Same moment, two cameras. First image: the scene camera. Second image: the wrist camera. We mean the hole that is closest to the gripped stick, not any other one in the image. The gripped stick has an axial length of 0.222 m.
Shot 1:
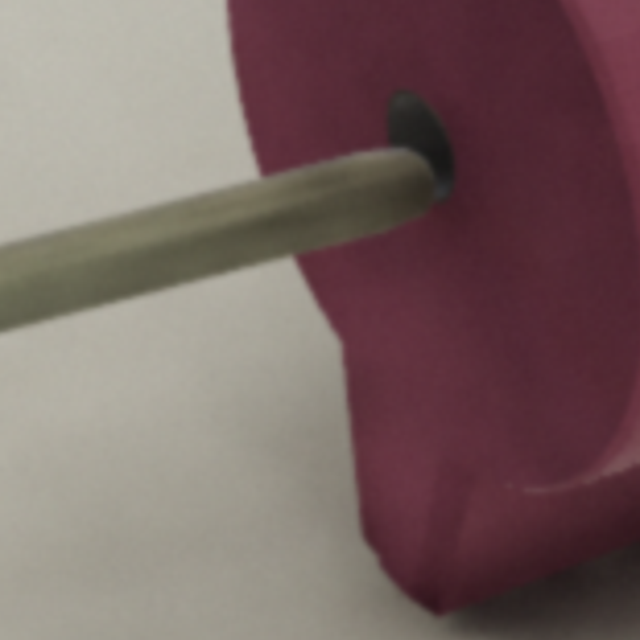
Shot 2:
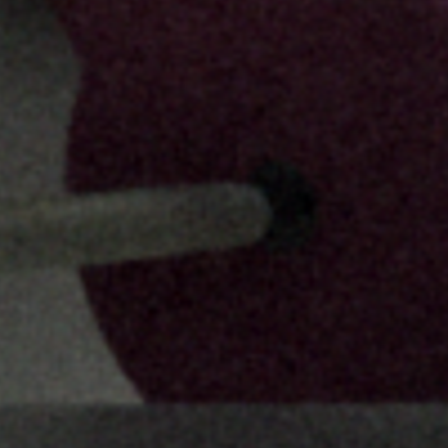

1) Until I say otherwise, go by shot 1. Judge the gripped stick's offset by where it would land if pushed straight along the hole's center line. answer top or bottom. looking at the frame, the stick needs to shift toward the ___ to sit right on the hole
top

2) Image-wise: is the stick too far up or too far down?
Too far down

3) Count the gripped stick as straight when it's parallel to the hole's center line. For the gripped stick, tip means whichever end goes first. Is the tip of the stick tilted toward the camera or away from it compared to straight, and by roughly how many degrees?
Toward the camera, 3.2°

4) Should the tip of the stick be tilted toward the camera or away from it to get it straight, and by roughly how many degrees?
Away from the camera, 3.2°

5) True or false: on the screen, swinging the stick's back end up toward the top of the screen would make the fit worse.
True

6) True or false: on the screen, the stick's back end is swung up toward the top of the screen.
True

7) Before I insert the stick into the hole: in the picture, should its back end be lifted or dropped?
Dropped
